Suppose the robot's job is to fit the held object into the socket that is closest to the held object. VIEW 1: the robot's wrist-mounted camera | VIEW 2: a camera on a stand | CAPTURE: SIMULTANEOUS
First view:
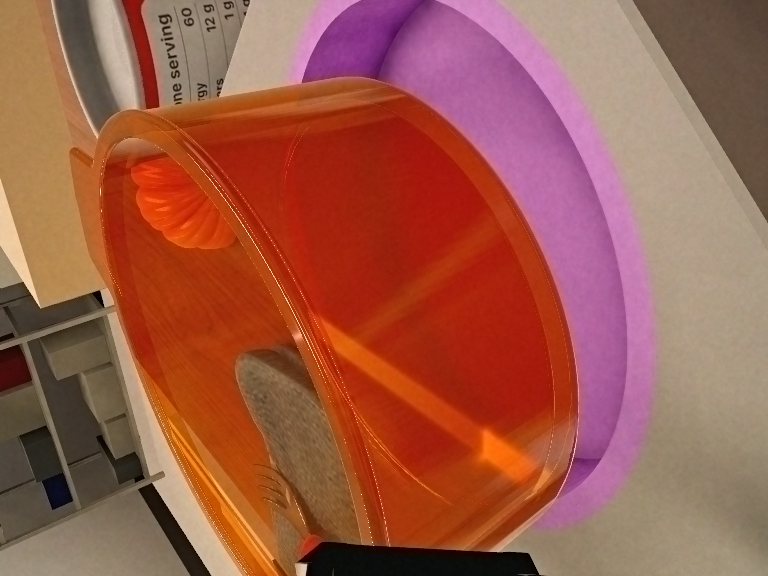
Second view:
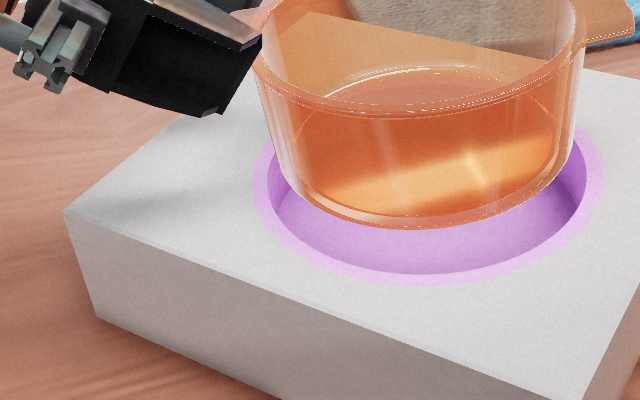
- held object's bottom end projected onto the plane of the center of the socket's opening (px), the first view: (413, 306)
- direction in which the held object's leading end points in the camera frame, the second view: [0.13, 0.79, 0.61]
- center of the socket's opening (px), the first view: (421, 264)
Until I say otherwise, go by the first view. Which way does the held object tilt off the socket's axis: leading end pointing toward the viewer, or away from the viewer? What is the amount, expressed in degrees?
1 degree away
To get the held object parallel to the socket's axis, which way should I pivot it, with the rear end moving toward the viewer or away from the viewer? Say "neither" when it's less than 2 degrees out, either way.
neither
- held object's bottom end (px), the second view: (422, 141)
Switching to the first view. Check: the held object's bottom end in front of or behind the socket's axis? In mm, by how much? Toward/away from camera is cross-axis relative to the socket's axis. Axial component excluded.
7.5 mm behind
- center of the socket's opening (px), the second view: (423, 166)
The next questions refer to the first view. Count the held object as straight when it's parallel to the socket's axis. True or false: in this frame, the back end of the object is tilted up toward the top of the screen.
False
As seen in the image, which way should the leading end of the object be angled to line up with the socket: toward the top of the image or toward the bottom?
bottom
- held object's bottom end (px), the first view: (406, 309)
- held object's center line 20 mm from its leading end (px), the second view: (417, 80)
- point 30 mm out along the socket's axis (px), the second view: (421, 71)
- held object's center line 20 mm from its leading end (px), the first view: (309, 353)
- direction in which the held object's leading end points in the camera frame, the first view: [0.80, -0.34, 0.49]
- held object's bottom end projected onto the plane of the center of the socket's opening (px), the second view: (422, 146)
